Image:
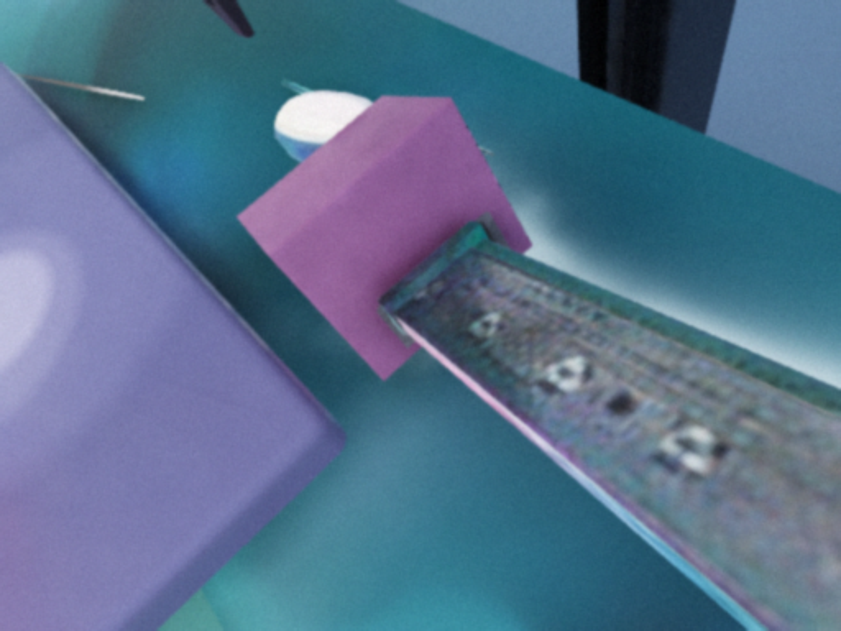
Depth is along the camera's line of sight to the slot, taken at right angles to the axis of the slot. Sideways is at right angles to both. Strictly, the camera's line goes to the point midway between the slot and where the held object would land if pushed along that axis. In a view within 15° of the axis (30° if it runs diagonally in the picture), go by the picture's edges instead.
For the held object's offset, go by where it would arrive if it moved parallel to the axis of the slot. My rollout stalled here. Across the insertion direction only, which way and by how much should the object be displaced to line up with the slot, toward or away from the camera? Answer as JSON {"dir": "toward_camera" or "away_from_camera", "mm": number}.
{"dir": "away_from_camera", "mm": 6.5}
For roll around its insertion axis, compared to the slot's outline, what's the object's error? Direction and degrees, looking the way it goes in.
Clockwise 2°
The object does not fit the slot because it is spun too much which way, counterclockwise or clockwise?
clockwise
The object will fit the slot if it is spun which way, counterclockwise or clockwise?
counterclockwise
